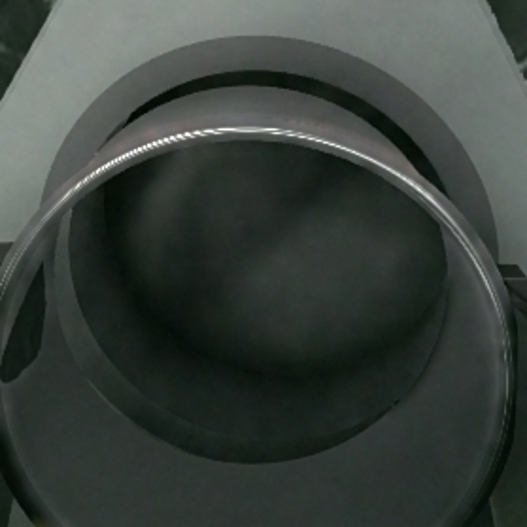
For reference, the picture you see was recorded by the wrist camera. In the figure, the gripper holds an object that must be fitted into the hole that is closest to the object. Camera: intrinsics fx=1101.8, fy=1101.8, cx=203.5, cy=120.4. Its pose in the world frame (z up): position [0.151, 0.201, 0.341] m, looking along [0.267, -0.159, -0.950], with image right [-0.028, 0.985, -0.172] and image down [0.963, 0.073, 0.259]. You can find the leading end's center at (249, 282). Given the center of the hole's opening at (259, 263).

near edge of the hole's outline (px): (320, 80)
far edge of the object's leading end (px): (193, 458)
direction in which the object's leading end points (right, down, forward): [0.05, -0.19, 0.98]
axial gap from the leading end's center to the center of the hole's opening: 8 mm
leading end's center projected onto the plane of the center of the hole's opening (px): (256, 261)

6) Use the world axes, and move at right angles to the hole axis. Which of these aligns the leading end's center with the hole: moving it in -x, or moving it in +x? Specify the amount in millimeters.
0 mm

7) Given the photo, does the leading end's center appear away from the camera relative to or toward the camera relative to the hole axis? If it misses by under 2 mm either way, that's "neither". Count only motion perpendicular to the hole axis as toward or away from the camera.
neither

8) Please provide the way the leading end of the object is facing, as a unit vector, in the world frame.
[0.08, -0.12, -0.99]

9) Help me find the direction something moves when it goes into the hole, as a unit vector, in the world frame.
[0.00, 0.00, -1.00]

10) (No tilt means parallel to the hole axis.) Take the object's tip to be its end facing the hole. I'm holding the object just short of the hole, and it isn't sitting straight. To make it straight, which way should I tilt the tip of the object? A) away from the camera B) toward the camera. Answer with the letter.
B

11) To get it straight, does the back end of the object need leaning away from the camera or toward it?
Away from the camera

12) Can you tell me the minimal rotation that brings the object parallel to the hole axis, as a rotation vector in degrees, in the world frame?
[7, 4, 0]

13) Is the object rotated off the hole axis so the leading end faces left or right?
left

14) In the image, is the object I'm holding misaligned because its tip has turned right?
No

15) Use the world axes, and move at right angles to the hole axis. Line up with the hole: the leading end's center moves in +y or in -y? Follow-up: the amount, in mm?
1 mm +y
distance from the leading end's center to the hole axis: 1 mm
